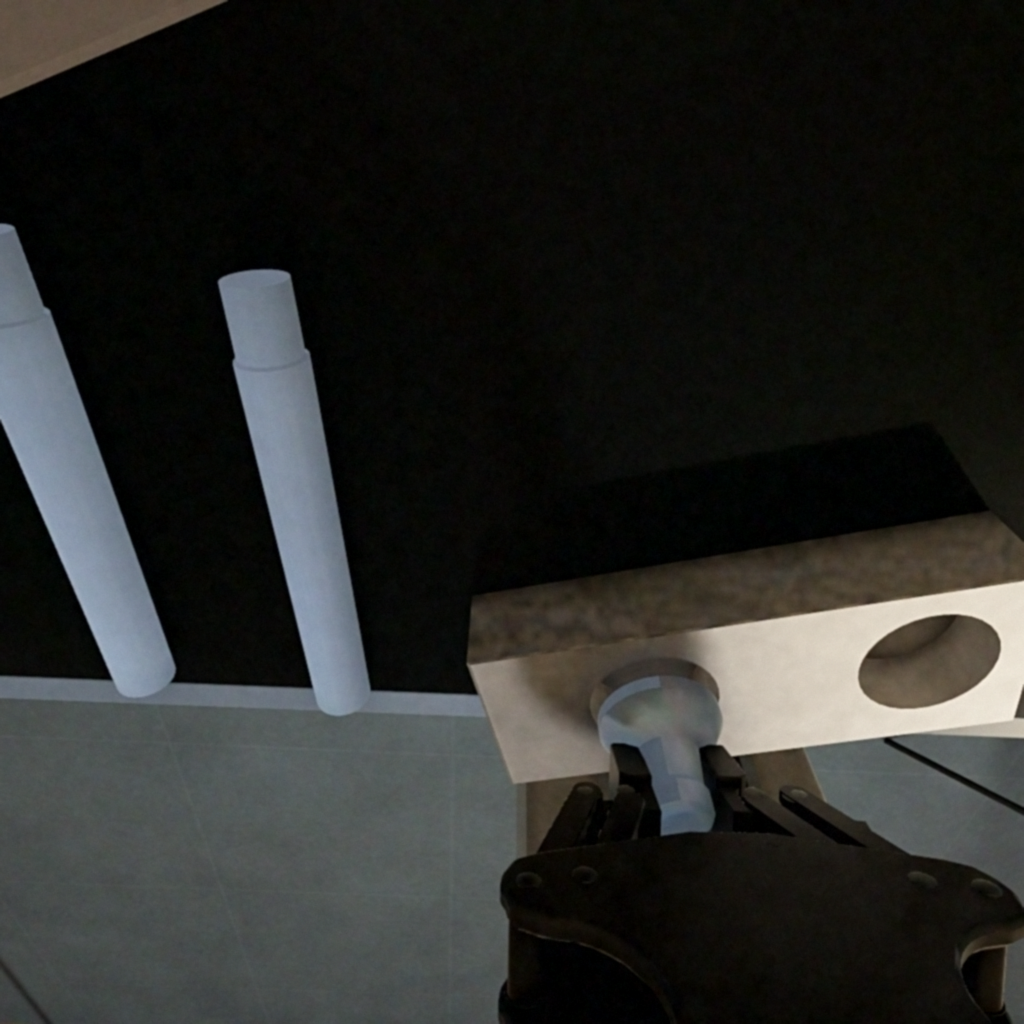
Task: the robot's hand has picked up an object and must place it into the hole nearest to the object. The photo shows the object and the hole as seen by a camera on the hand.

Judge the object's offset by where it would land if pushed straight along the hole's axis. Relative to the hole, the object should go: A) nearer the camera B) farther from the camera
A

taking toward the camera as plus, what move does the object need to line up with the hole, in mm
+3.8 mm
